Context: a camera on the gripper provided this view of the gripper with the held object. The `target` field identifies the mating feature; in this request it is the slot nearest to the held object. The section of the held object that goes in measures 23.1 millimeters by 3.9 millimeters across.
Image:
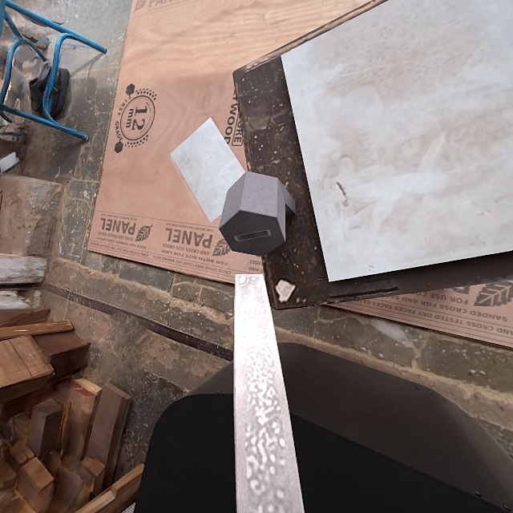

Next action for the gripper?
Swing the held object's rear end 10 deg left, pivoting on its leading end. Turn it 27 deg counterclockwise, as seen from its rear end. Shift the held object 0.9 mm left and 6.4 mm towards the camera. Then push it straight in.
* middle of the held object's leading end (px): (249, 275)
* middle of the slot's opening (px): (252, 235)
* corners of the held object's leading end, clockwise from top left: (235, 274), (263, 274), (262, 276), (234, 276)
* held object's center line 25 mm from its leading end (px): (252, 308)
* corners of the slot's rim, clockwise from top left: (236, 236), (266, 230), (268, 235), (238, 240)
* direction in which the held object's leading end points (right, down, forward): [-0.10, -0.79, 0.61]
